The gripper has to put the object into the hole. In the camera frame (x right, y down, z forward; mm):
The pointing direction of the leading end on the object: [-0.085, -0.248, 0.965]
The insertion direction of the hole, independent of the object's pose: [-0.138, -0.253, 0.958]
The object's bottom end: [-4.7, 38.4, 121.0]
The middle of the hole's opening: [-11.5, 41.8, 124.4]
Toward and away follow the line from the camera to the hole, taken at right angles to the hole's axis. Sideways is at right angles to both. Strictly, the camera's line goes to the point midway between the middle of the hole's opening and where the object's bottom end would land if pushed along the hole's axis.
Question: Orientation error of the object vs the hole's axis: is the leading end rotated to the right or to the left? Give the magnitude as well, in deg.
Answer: 3° right

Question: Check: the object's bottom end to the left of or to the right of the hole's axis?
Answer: right

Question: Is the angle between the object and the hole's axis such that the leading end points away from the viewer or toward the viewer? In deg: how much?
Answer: 1° away

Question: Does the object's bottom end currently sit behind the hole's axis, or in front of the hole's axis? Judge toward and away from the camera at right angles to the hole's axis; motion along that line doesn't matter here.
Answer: in front
